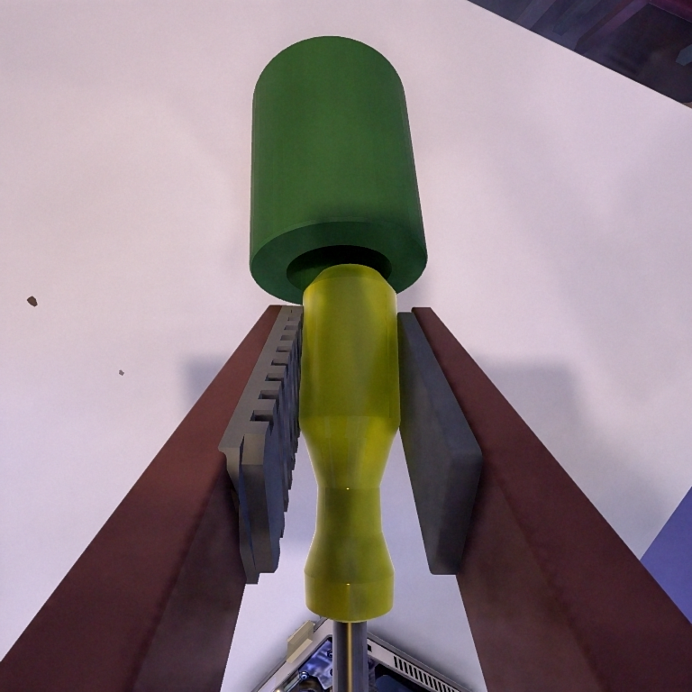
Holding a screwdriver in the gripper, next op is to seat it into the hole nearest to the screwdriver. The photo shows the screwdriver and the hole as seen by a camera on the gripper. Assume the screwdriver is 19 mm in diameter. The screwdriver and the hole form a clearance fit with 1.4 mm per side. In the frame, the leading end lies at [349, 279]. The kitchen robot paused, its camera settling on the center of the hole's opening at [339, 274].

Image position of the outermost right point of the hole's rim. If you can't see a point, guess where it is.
[391, 270]
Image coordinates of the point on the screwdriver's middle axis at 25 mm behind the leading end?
[349, 399]
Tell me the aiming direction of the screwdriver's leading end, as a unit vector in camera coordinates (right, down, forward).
[0.00, -0.95, 0.30]
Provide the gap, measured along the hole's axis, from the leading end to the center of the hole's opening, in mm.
1
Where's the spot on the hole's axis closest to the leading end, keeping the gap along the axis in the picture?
[339, 279]
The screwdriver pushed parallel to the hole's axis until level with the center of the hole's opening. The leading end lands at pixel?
[349, 274]
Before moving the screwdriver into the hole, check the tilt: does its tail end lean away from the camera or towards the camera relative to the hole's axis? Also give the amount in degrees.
0.7° towards
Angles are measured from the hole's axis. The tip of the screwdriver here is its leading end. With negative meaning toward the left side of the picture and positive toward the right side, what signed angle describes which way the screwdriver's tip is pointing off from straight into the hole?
+3.4°
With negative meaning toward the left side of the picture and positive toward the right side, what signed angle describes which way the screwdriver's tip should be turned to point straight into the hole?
-3.4°
